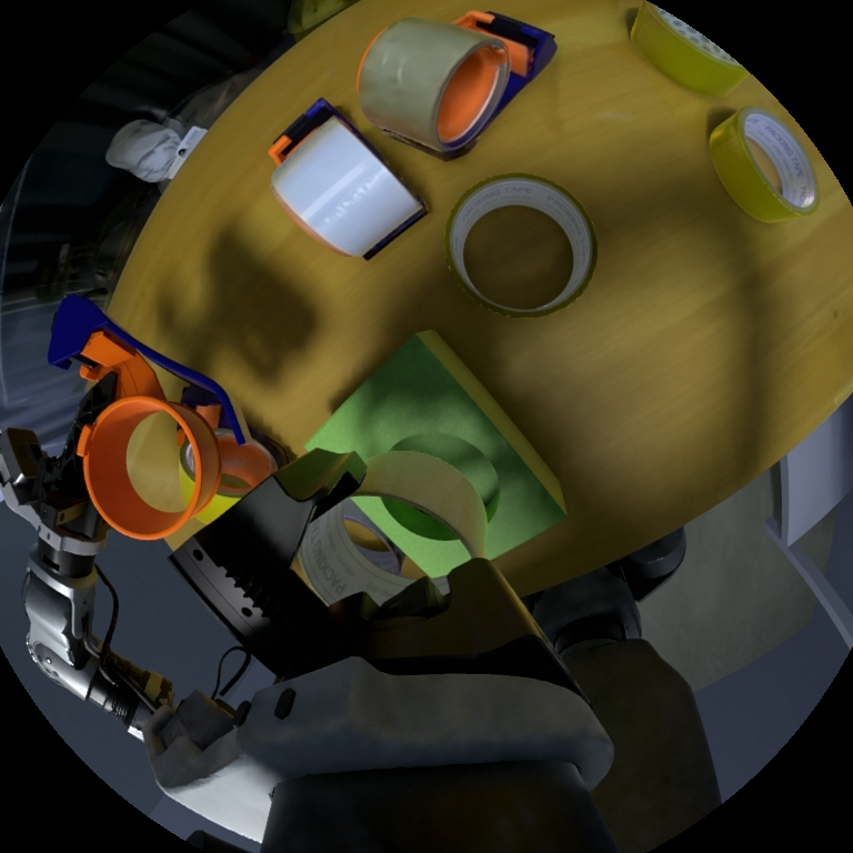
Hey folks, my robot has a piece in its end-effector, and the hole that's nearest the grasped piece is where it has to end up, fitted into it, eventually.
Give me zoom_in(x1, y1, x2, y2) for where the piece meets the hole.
zoom_in(280, 360, 580, 660)
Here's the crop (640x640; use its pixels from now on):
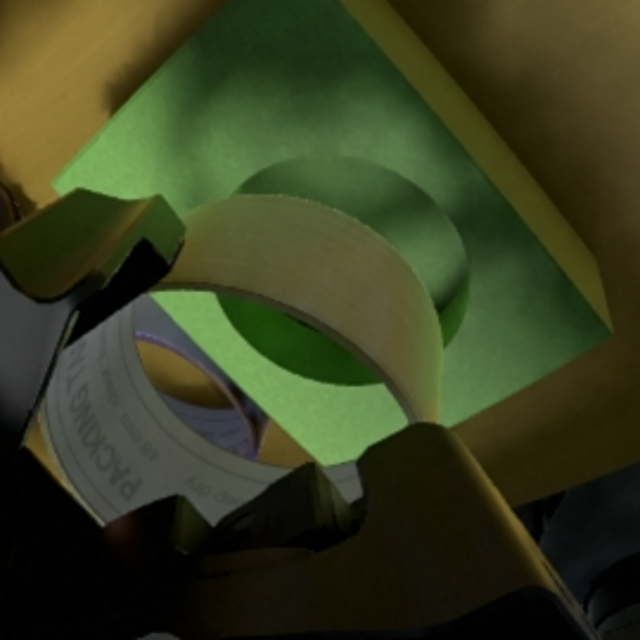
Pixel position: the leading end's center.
(276, 349)
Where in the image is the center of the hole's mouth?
(334, 280)
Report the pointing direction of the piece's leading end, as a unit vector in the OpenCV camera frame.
[0.19, -0.25, 0.95]
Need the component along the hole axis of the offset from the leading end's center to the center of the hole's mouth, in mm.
48 mm
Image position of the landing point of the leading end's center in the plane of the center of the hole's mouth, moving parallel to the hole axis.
(320, 257)
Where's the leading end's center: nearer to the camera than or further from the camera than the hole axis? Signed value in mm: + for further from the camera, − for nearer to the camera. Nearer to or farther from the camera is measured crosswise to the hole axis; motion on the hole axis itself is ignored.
-6
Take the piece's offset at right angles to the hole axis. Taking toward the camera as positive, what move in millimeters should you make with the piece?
-6 mm
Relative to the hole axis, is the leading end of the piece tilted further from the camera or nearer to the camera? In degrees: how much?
further, 5 deg
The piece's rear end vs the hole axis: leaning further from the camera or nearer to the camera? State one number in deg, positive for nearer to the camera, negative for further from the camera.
5
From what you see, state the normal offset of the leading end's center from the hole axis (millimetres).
9 mm
